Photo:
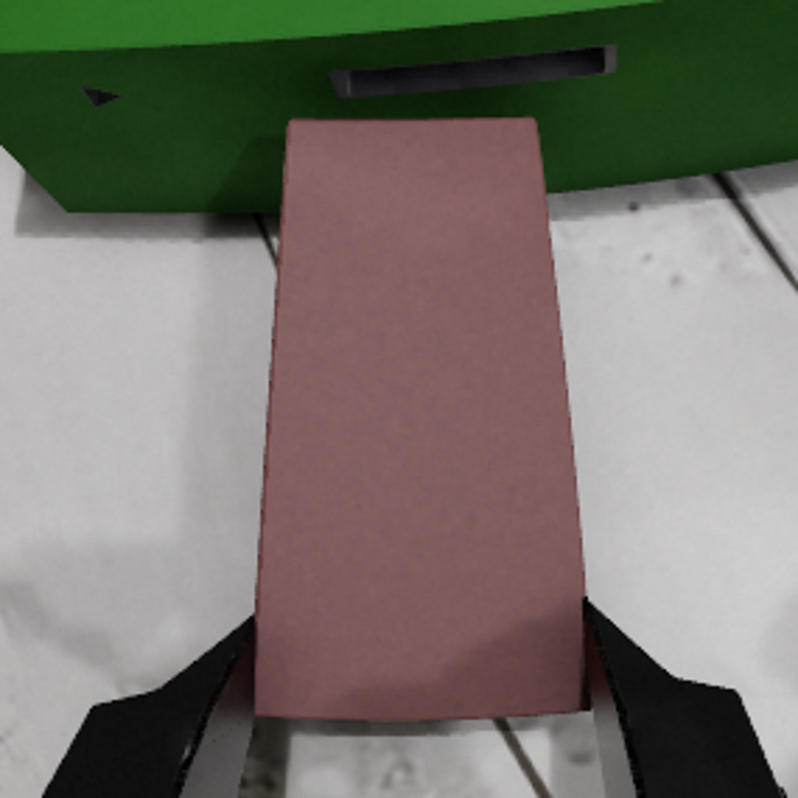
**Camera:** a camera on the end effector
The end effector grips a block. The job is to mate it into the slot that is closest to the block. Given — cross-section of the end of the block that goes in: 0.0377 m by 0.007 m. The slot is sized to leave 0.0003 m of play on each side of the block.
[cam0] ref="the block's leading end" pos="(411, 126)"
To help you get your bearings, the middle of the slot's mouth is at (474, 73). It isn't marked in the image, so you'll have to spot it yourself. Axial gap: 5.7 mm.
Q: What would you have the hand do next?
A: Swing the block's tail end 4.3 degrees toward the viewer, pivoting on its leading end. Twist it 12.0 degrees anticlockwise, as seen from its tail end. Shift the block 9.3 mm to the right and 4.9 mm toward the viewer. Then push it straight in.
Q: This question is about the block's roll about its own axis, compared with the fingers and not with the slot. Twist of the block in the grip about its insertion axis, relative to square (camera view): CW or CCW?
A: CW
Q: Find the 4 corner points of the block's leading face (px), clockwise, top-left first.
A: (287, 115), (537, 115), (529, 133), (288, 134)
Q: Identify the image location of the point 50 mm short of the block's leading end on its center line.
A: (418, 468)
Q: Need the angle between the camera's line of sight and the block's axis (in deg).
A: 66.7 degrees
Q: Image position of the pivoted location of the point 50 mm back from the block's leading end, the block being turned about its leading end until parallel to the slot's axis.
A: (412, 465)
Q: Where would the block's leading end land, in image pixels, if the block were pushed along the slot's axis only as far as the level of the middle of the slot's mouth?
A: (411, 92)
